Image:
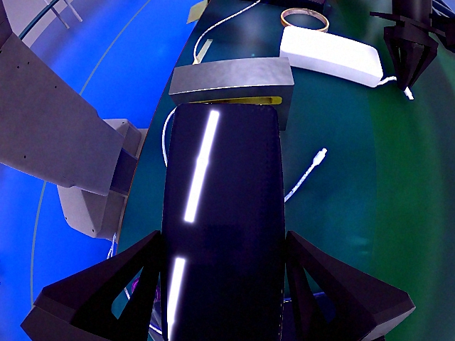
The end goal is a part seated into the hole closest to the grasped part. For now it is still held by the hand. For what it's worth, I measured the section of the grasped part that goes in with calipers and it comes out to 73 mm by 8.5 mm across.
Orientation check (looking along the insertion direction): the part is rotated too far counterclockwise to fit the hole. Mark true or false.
False
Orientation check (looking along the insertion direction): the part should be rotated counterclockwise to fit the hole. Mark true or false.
True
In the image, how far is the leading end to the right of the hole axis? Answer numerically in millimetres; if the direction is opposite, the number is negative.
-4.1
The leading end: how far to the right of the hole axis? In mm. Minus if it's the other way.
-4.1
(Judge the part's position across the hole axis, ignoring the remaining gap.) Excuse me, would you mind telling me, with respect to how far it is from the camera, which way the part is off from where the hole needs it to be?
Too near the camera
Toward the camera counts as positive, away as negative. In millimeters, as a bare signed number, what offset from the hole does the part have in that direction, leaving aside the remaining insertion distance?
29.3
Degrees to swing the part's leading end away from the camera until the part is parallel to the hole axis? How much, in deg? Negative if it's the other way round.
0
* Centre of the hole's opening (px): x=231, y=102
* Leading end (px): x=226, y=104
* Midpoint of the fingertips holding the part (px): x=222, y=240
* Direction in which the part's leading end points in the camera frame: [0.02, -0.95, 0.30]
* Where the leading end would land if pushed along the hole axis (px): x=226, y=80
